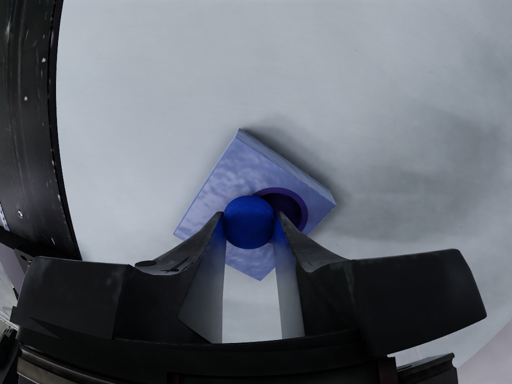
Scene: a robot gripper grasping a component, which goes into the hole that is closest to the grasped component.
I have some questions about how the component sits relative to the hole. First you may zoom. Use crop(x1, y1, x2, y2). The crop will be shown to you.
crop(130, 120, 330, 320)
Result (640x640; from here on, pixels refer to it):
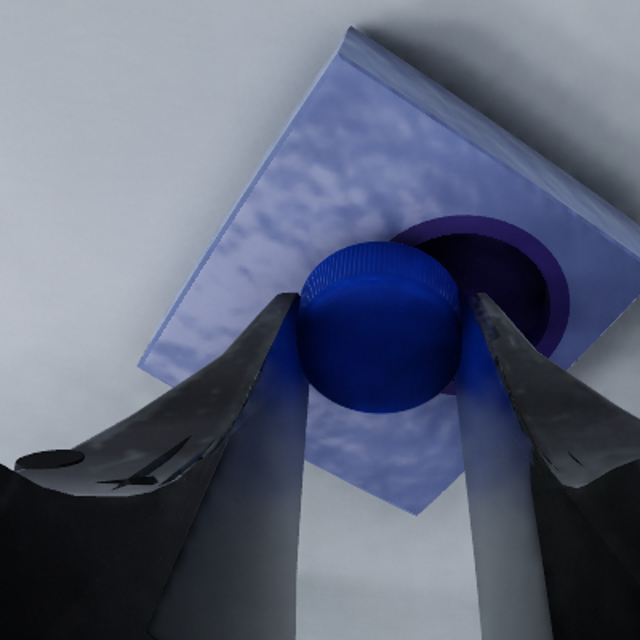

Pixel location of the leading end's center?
(380, 313)

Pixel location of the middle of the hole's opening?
(463, 311)

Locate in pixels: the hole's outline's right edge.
(550, 314)

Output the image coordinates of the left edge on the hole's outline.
(375, 308)

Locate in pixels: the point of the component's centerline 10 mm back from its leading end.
(379, 343)

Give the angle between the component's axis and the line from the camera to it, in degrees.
33°

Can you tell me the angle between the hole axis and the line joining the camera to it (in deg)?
33°

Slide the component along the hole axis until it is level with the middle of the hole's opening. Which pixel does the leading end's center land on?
(380, 306)

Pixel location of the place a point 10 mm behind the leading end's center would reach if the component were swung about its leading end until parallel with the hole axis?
(376, 344)

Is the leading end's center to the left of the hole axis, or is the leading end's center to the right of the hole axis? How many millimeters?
Left, 15.6 mm

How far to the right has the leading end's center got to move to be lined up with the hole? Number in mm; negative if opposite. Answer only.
15.6

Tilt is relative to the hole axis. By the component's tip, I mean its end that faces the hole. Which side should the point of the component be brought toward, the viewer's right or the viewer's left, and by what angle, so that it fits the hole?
The viewer's right, 3°

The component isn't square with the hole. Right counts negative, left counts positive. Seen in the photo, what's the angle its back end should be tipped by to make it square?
3°

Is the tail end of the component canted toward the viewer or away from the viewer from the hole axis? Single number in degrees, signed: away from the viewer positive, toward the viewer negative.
0
